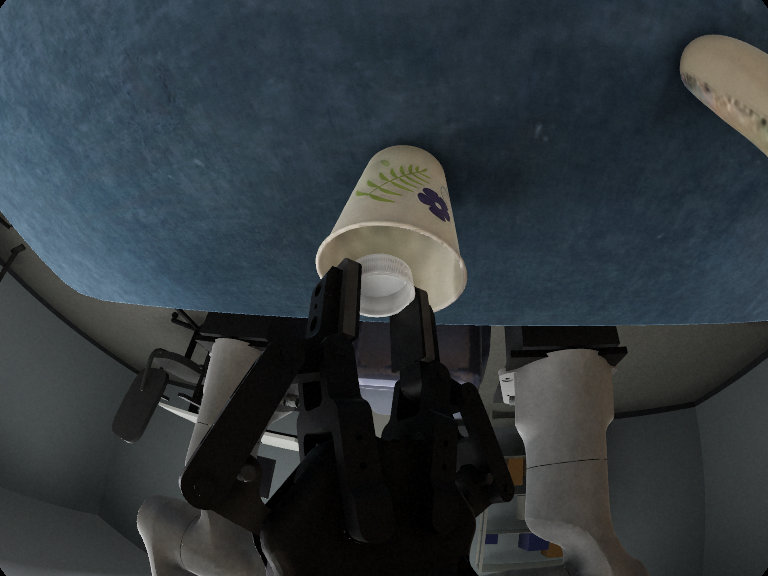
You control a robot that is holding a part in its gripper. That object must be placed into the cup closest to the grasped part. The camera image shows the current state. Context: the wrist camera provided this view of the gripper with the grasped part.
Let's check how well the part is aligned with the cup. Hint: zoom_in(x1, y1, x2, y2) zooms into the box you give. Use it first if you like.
zoom_in(200, 90, 550, 440)
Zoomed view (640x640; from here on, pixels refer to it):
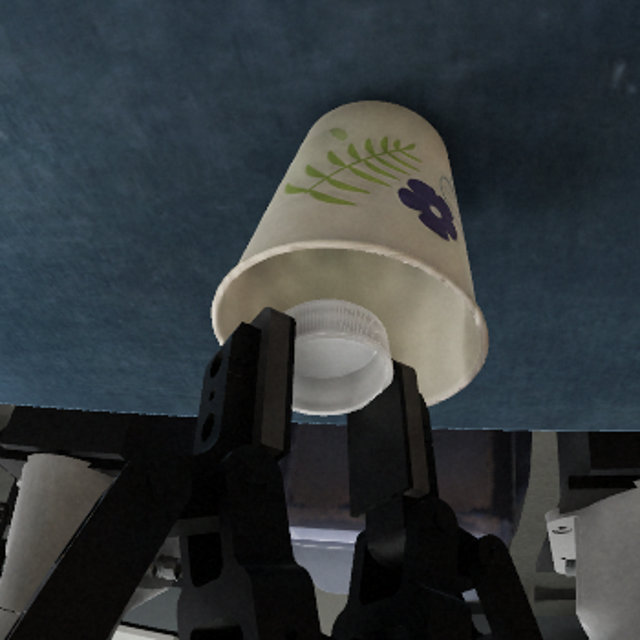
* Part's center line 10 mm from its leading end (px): (327, 368)
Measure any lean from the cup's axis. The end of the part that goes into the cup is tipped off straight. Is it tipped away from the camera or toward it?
away
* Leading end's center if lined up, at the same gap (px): (346, 353)
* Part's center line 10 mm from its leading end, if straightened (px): (319, 369)
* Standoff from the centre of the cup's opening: 3.0 mm
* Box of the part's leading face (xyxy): [266, 295, 384, 375]
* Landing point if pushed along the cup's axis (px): (327, 329)
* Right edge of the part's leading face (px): (383, 340)
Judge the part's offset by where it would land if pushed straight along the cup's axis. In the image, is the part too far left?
Yes
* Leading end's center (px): (325, 338)
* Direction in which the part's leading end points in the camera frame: [-0.06, -0.77, 0.64]
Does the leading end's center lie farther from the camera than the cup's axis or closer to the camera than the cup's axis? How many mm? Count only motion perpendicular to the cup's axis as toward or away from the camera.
Closer, 4.9 mm
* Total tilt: 12°
